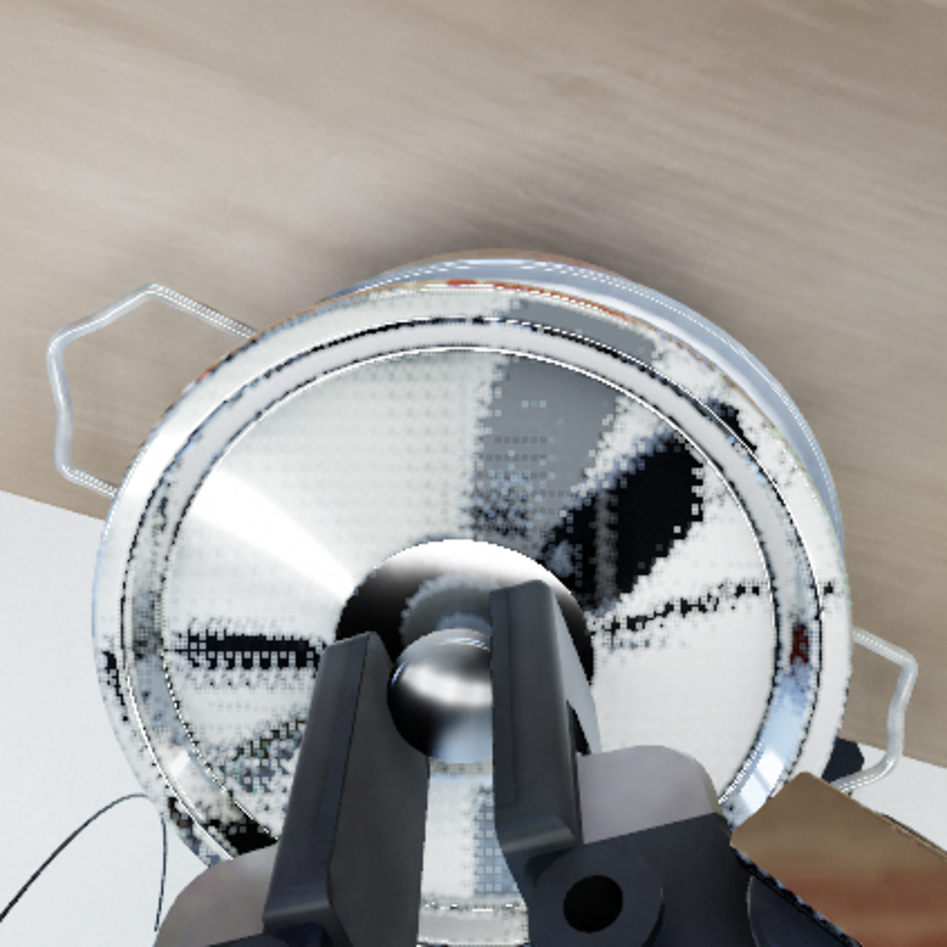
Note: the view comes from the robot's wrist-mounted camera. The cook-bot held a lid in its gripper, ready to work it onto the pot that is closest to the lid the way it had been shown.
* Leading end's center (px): (464, 644)
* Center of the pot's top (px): (496, 592)
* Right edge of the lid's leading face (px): (792, 665)
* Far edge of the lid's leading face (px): (453, 914)
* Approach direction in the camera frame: [0.04, -0.34, 0.94]
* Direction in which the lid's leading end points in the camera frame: [0.06, -0.23, 0.97]
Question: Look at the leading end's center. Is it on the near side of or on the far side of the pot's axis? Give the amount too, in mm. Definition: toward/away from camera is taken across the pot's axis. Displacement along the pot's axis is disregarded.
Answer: 0 mm
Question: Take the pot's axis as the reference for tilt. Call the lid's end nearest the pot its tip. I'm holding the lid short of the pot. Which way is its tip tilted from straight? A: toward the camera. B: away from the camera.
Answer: B
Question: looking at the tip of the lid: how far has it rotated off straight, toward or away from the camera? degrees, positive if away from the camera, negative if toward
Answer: +6°
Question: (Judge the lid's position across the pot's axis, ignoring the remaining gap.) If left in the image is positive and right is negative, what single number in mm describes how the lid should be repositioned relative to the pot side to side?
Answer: -4 mm
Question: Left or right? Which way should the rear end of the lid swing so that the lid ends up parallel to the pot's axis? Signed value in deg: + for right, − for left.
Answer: 1
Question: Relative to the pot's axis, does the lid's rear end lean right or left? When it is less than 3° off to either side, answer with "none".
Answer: none
